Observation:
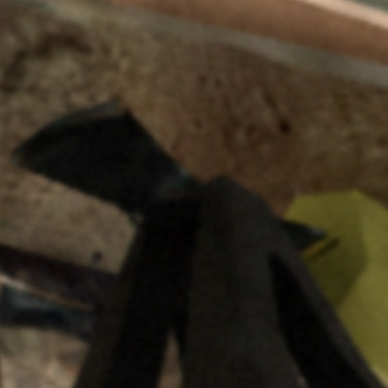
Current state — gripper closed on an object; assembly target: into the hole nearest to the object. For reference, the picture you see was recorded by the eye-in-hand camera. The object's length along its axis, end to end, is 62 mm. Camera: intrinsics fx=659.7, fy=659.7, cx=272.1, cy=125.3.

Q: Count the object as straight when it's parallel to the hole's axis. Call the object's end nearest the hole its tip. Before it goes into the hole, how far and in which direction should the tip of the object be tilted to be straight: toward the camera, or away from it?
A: 16° toward the camera
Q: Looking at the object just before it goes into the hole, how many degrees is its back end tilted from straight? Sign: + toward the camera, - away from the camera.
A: +16°
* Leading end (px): (292, 255)
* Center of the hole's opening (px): (305, 262)
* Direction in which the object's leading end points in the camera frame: [0.56, 0.43, 0.71]
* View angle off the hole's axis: 52°
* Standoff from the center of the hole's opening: 3 mm
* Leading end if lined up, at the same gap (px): (293, 256)
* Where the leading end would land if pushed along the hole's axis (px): (304, 261)
